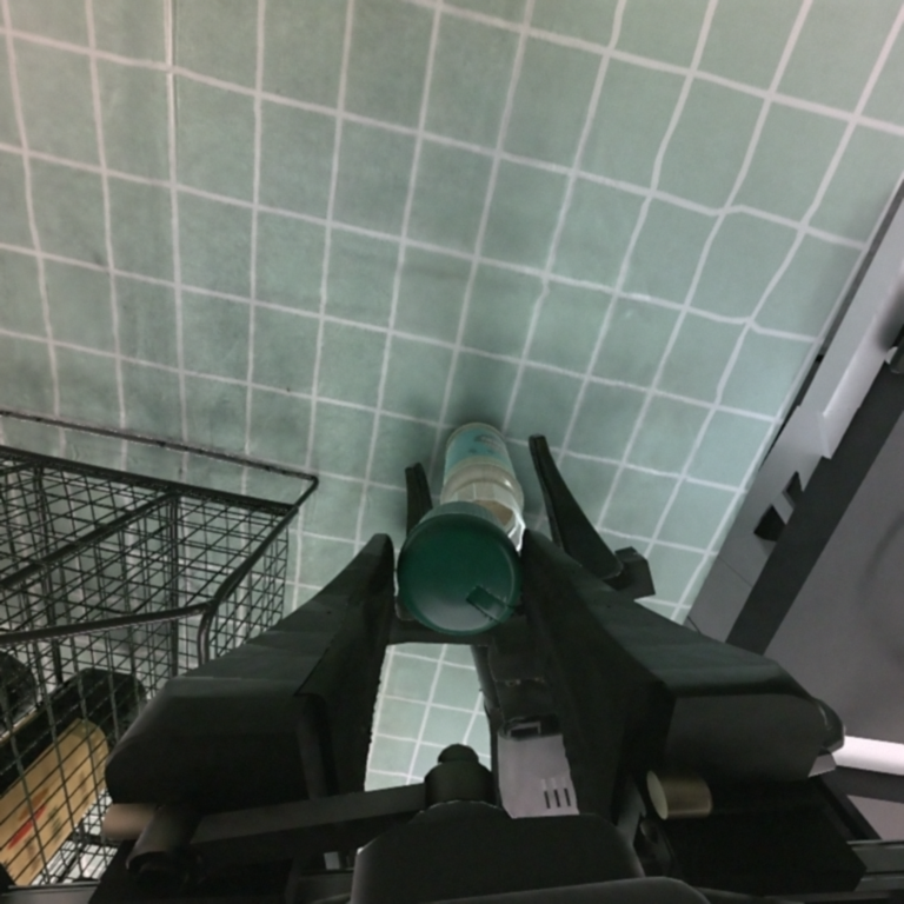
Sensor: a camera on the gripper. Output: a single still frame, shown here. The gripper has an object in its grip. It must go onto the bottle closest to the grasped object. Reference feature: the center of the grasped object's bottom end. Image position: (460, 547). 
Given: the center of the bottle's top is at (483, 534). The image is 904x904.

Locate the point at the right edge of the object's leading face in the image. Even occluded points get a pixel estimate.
(508, 545)

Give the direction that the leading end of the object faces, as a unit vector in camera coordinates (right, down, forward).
[0.03, -0.15, 0.99]

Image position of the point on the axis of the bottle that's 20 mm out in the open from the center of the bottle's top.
(486, 566)

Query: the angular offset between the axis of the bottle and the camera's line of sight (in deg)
31.7

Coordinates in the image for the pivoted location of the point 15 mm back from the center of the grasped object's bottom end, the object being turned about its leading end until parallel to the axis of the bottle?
(460, 575)

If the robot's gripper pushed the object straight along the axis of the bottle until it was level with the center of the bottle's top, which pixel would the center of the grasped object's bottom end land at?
(460, 527)

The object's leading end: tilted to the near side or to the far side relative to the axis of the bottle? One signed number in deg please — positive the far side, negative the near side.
10.3

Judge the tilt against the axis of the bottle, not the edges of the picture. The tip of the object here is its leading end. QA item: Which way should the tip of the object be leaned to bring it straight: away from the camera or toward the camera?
The tip should be leaned 10.3° toward the camera.

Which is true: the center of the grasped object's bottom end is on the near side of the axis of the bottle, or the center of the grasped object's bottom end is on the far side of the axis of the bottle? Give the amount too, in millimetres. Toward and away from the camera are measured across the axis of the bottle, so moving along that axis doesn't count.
3.0 mm to the near side

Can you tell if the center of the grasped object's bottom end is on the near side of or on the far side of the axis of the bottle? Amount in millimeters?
3.0 mm to the near side
